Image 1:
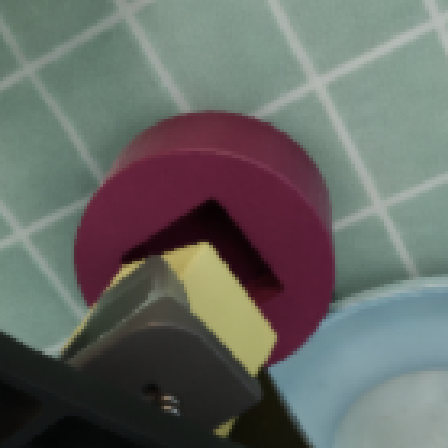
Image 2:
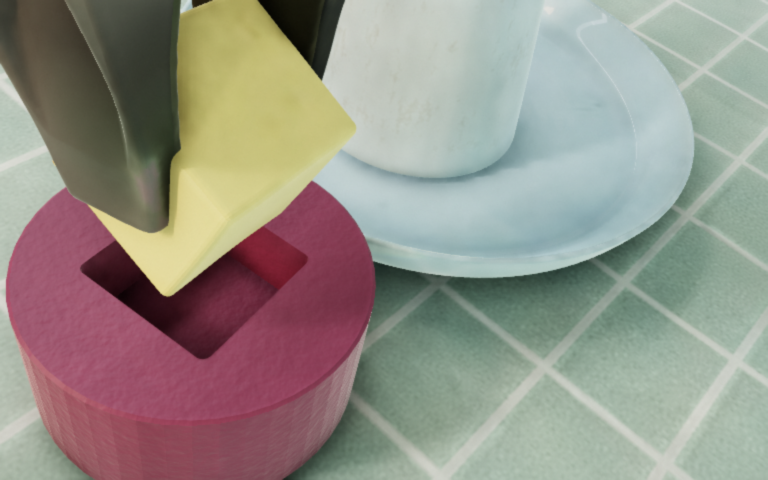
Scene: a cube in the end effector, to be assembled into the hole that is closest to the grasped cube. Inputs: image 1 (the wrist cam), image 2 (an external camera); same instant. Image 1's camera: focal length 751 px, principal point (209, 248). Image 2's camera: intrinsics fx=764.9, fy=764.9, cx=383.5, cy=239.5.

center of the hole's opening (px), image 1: (202, 273)
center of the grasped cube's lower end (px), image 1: (198, 301)
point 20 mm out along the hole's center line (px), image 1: (193, 309)
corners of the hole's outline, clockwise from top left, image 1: (117, 257), (214, 195), (287, 289), (191, 343)
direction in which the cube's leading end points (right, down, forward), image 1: [0.44, -0.63, 0.64]
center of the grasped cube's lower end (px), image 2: (177, 186)
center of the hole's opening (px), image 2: (200, 264)
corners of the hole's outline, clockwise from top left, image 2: (75, 267), (198, 183), (315, 260), (203, 362)
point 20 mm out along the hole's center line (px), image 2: (200, 200)
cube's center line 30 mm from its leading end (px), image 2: (227, 108)
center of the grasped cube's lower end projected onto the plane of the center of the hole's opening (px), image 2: (180, 260)
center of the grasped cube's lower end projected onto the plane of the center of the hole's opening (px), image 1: (208, 261)

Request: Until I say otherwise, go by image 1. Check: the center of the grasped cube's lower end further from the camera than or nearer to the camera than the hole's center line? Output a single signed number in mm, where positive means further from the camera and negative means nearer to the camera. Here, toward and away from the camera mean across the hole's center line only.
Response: -4.5

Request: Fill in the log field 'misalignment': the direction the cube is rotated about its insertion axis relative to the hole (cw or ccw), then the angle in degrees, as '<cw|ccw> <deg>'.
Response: cw 3

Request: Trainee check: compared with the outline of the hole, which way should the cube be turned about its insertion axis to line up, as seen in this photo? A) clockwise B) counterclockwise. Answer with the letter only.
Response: B

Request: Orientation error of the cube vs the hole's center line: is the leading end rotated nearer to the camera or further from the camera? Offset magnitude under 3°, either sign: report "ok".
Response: nearer

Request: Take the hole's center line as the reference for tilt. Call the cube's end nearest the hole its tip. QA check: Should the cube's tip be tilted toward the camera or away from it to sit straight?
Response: The tip should be tilted 19° away from the camera.

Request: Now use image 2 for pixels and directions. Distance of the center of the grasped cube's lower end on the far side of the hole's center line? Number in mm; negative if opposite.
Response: 1.3

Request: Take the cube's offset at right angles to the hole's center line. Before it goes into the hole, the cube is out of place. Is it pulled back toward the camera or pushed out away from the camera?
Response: Pushed out

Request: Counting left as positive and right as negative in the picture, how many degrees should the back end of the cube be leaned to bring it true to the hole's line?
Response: 17°
